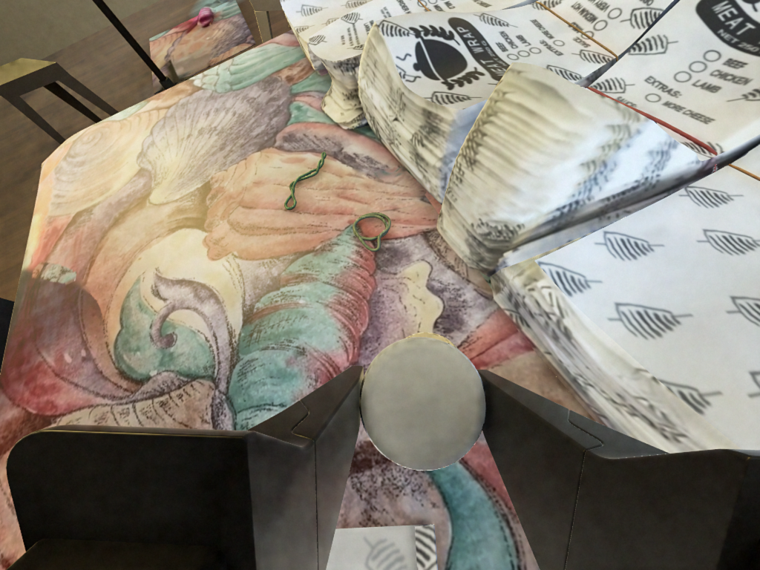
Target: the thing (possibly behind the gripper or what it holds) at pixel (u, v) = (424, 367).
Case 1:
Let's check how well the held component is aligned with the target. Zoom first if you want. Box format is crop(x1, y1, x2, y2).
crop(270, 220, 570, 520)
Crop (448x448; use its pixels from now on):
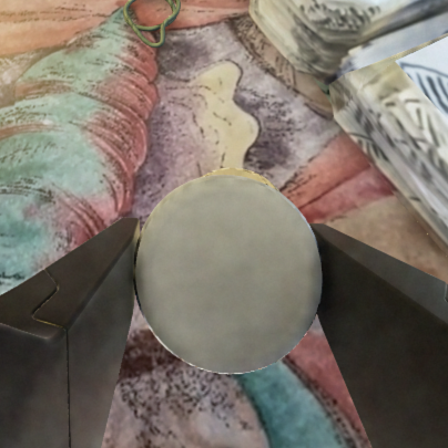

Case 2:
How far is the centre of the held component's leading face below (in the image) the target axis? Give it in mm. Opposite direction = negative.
15.8

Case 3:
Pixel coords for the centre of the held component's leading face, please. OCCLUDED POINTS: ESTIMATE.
[223, 264]

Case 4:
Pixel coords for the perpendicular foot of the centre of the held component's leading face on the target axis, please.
[218, 193]

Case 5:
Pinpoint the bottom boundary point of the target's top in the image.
[234, 278]

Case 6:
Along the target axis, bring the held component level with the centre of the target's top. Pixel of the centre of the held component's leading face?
[235, 273]

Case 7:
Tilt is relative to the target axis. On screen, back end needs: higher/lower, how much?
Higher, 15.3°

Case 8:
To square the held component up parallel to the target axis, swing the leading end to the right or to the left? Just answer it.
Right

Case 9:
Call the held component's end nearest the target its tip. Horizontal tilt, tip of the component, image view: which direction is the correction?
Right

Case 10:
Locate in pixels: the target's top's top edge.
[227, 169]

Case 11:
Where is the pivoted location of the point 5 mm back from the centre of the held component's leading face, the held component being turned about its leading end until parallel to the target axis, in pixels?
[221, 262]

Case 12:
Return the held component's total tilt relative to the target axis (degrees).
18.4
